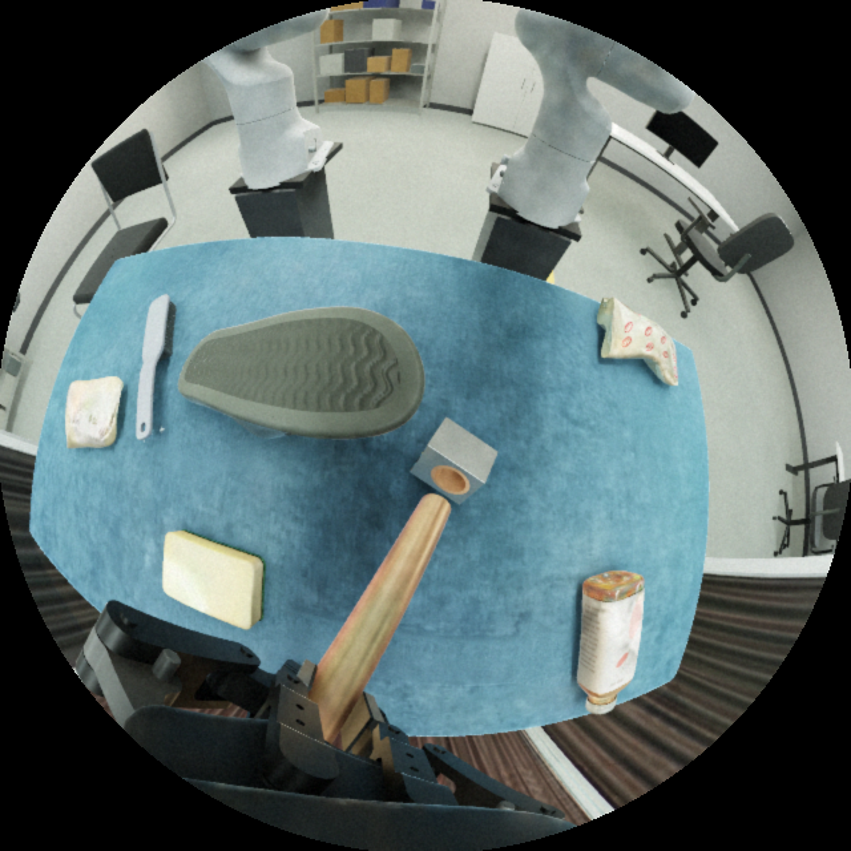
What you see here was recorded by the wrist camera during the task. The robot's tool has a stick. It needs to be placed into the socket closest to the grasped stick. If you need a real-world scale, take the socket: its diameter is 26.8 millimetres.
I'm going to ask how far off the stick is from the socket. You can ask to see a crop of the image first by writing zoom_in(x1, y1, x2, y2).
zoom_in(350, 400, 570, 620)
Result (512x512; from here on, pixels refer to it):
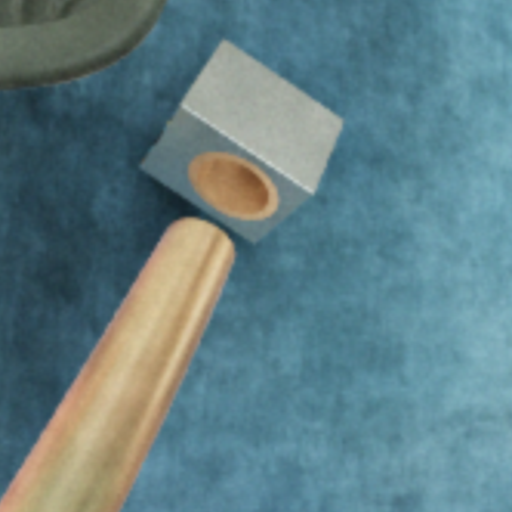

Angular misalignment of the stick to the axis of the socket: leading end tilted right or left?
left

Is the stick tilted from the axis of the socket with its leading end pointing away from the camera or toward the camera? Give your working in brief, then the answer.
If it were straight, the stick would be seen about 60° from end-on
It's seen about 48° from end-on
Its back end leans 60 - 48 = 12° toward the camera, so its leading end points away from the camera
Answer: away
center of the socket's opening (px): (232, 187)
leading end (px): (200, 245)
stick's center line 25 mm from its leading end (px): (171, 302)
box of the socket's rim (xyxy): [197, 159, 269, 213]
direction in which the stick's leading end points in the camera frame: [0.36, -0.46, 0.81]
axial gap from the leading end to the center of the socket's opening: 29.1 mm
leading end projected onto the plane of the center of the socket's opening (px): (236, 180)
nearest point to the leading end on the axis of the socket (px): (197, 252)
